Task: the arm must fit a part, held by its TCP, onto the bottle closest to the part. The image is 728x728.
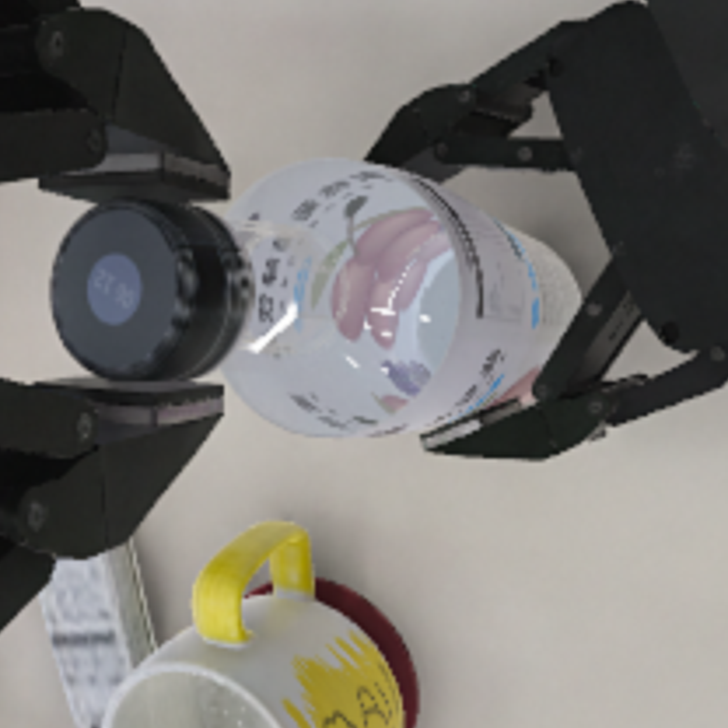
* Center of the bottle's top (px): (241,283)
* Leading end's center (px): (180,292)
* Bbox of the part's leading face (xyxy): [112, 204, 256, 381]
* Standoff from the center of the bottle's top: 0.0141 m
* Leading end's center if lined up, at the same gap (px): (202,278)
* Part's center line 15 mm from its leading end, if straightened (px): (133,287)
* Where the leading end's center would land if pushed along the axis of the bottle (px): (220,296)

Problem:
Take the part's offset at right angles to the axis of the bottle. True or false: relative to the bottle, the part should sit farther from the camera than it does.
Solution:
False

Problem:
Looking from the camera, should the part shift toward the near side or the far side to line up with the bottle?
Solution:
Near side

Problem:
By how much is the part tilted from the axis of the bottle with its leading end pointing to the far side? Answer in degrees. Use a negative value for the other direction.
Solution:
0
